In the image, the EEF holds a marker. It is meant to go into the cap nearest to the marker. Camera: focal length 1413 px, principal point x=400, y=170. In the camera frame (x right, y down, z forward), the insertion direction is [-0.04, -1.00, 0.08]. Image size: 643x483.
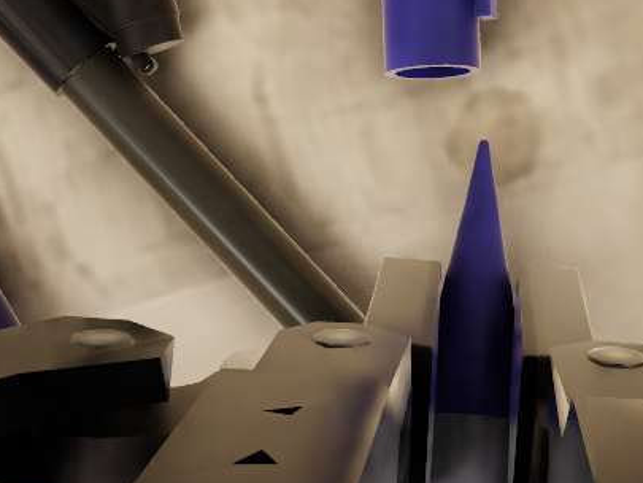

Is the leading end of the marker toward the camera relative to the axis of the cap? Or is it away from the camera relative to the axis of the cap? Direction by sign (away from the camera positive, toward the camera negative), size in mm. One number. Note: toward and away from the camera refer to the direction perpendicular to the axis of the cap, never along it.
-7.6
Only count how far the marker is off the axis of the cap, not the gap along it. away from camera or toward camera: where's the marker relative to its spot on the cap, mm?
toward camera, 7.6 mm
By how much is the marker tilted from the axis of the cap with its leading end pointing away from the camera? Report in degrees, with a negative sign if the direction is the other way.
11
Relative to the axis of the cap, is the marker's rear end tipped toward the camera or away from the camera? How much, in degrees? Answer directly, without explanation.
toward, 11 degrees
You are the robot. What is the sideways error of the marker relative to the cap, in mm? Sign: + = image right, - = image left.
+5.7 mm
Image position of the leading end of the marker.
x=484, y=140
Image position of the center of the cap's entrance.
x=432, y=72
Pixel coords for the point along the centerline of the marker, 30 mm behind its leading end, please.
x=471, y=400
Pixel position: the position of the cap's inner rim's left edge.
x=394, y=74
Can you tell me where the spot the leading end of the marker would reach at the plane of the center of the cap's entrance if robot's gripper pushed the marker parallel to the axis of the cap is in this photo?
x=480, y=60
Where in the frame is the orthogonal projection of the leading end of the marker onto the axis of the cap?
x=435, y=148
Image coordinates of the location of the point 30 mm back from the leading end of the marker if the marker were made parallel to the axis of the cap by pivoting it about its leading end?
x=495, y=402
